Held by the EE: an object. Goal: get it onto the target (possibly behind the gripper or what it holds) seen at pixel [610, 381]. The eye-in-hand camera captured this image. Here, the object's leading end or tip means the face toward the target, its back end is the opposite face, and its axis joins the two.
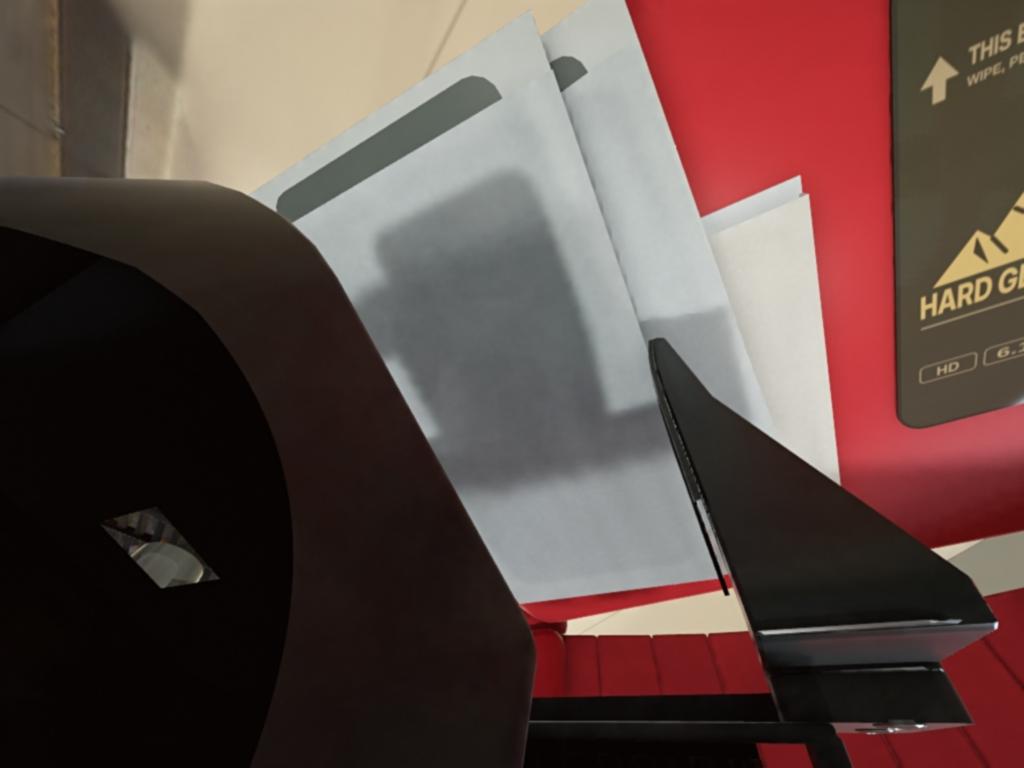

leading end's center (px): (524, 426)
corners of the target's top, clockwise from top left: (345, 216), (621, 5), (804, 502), (605, 562)
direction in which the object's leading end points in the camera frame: [0.14, -0.53, 0.84]
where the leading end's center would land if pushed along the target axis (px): (526, 394)
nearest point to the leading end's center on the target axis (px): (619, 414)
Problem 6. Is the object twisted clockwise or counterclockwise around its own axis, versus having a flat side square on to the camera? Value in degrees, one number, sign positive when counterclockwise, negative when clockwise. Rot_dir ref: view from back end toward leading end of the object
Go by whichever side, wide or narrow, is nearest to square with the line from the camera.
32
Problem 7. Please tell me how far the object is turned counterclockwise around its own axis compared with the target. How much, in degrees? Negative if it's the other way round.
-6
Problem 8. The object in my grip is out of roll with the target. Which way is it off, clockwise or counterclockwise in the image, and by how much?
Clockwise, by 6°.
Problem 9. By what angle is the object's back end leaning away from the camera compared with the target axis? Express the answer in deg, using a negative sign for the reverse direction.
1
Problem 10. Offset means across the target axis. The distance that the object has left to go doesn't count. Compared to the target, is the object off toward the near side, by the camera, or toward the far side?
Toward the far side, 2.1 mm.
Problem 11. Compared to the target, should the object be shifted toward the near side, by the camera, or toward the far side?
Toward the near side, 2.1 mm.
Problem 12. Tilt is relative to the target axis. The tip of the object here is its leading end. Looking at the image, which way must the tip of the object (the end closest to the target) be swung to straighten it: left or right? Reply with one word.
left
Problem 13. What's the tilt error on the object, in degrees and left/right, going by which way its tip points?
4° right
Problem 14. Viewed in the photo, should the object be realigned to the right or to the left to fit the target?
Right
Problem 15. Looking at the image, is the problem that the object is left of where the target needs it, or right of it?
It's left of it.
